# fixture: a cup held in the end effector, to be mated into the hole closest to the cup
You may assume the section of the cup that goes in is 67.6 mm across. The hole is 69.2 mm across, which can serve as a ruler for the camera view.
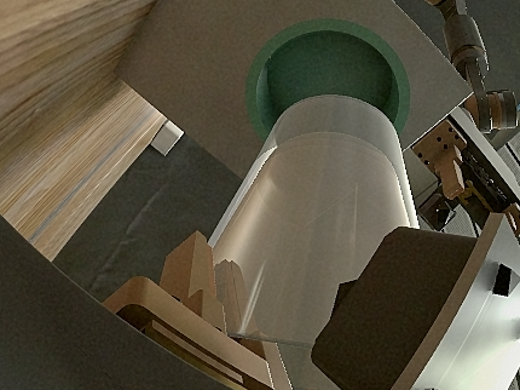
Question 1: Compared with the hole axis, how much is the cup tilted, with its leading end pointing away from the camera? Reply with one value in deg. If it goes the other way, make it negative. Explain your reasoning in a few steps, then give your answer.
If it were straight, the cup would be seen about 29° from end-on
It's seen about 46° from end-on
Its rear end leans 46 - 29 = 17° further from the camera, so its leading end points nearer to the camera
Final answer: -17

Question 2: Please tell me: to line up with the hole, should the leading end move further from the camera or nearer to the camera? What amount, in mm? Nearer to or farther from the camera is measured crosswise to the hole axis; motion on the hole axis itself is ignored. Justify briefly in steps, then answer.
Leading end at (335,141), hole at (327,101)
Gap along the axis ≈ 9.5 mm
Pushed straight in, it lands at (335,132)
Its miss has a component of 30.1 px further from the camera
Scale that way ≈ 1.86 px/mm
Offset = 30.1 / 1.86 = 16.2 mm
Final answer: nearer, 16.2 mm

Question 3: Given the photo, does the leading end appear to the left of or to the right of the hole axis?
right

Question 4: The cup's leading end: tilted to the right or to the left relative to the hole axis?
right

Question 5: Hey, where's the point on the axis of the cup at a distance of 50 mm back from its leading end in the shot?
(322,233)

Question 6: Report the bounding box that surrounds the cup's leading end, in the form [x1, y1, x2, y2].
[274, 92, 397, 180]

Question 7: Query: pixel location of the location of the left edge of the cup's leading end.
(274,135)

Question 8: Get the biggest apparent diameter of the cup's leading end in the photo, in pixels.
124 px

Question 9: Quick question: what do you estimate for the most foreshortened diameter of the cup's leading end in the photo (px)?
87 px

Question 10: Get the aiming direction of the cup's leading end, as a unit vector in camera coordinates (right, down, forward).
[0.21, -0.70, 0.69]
